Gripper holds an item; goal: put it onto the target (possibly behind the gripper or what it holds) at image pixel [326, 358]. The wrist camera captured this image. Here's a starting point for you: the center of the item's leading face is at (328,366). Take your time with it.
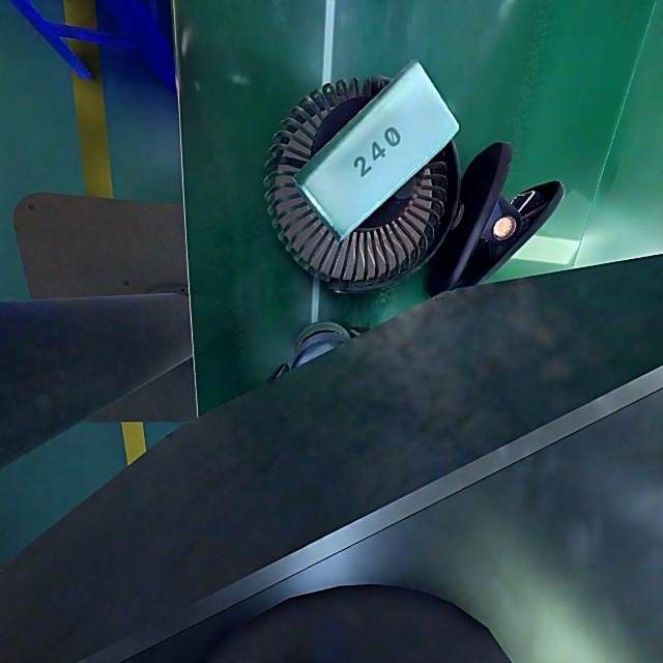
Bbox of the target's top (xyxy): [294, 328, 356, 386]
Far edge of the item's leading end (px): (334,397)
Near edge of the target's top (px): (319,328)
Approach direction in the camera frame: [-0.09, -0.22, 0.97]
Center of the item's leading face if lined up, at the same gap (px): (327,365)
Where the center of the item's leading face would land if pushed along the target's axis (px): (326,359)
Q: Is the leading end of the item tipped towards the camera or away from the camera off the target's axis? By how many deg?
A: Towards, 3°
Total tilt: 3°
